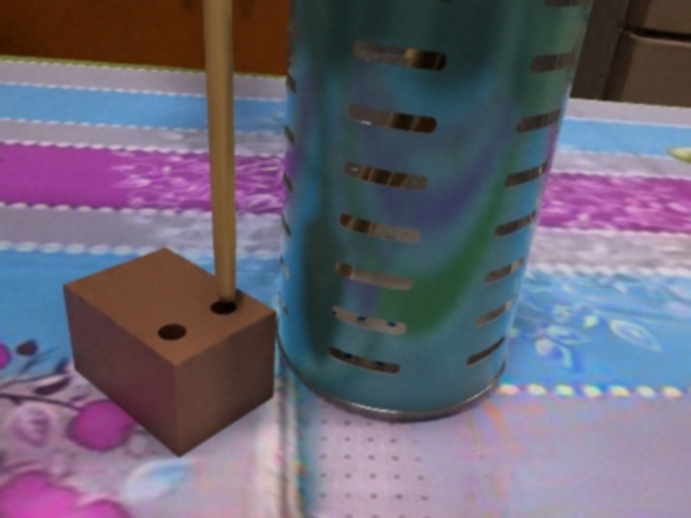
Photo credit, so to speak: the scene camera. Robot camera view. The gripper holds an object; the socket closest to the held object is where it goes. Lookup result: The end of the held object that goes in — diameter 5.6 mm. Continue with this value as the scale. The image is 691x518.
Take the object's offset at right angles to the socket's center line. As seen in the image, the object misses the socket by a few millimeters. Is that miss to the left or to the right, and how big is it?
To the right, 0.7 mm
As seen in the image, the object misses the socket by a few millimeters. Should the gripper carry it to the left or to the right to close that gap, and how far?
To the left, 0.7 mm
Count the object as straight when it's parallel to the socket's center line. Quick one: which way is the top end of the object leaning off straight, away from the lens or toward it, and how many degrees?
Away from the lens, 13°
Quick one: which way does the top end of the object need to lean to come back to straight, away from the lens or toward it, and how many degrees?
Toward the lens, 13°
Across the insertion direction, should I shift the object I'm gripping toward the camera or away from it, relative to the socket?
I should shift it away from the camera.
